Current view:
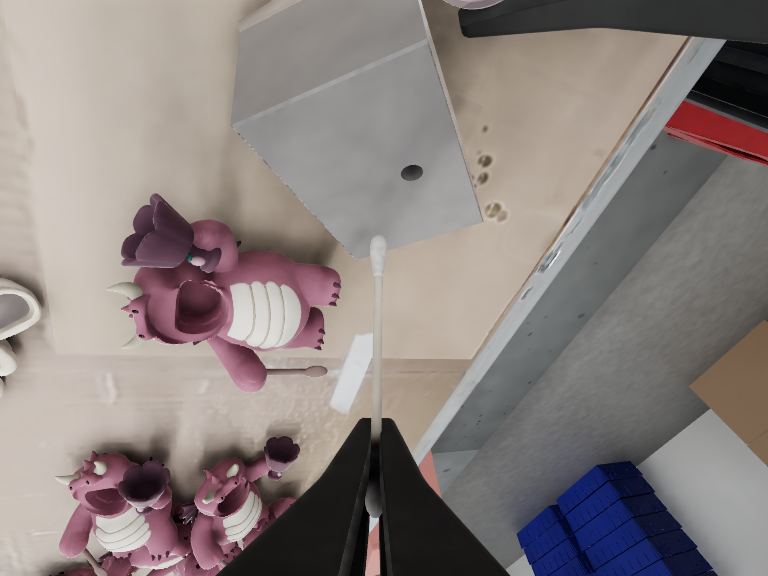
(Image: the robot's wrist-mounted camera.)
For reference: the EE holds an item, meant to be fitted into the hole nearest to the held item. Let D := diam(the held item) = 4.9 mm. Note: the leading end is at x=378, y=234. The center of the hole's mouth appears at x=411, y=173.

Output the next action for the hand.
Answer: Tilt the item's back end 6° right and 2° toward the camera, pivoting on its leading end. Move the item 11.7 mm right and 13.0 mm toward the camera. Then slide it straight in.
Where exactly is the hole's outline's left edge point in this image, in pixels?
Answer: x=400, y=174
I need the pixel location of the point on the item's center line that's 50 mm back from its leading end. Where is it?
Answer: x=376, y=410
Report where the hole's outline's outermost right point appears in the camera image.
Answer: x=423, y=171
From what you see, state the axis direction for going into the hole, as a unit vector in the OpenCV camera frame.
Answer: [-0.10, -0.88, 0.46]
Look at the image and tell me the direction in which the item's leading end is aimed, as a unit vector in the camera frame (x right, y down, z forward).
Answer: [0.00, -0.91, 0.42]
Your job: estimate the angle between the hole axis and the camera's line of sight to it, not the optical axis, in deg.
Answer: 48°
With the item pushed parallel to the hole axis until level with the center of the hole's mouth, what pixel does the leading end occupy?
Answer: x=375, y=208
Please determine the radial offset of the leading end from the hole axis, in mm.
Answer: 17.5 mm
